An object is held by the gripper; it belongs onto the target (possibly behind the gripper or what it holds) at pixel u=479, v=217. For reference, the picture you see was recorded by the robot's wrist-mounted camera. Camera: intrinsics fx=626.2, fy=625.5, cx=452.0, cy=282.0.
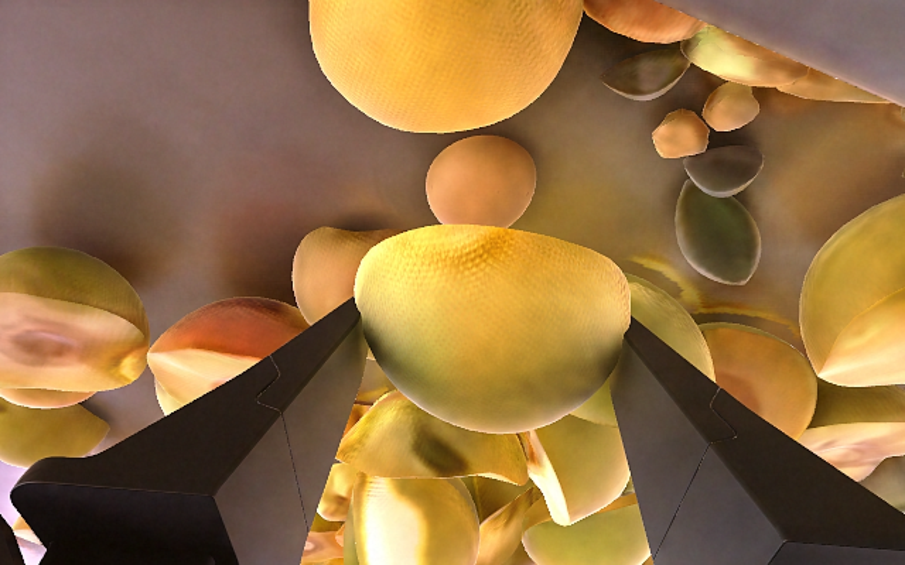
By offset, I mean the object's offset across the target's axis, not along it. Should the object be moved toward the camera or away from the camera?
away from the camera
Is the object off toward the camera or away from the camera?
toward the camera
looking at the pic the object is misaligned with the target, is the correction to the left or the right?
to the left
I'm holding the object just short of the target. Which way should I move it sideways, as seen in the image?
Left.
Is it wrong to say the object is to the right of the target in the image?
No
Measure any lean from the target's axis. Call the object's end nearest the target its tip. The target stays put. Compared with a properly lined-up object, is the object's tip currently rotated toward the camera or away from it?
The tip is rotated 4° toward the camera.
